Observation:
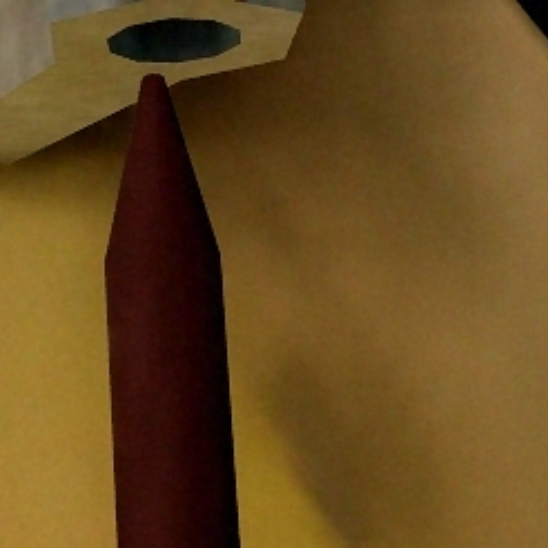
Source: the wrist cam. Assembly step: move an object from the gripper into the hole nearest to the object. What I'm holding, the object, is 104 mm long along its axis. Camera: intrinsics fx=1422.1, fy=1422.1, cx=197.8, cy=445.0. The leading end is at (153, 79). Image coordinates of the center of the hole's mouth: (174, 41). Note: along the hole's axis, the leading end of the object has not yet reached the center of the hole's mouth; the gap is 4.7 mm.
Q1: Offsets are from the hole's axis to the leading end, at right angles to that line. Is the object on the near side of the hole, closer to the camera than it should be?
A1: Yes
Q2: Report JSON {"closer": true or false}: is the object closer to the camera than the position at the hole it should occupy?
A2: {"closer": true}
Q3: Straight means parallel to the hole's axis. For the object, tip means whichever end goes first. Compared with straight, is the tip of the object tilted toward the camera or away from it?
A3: The tip is tilted 12° away from the camera.
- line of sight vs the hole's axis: 72 degrees
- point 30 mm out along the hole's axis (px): (194, 376)
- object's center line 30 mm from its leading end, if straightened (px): (174, 428)
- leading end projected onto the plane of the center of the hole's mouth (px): (149, 25)
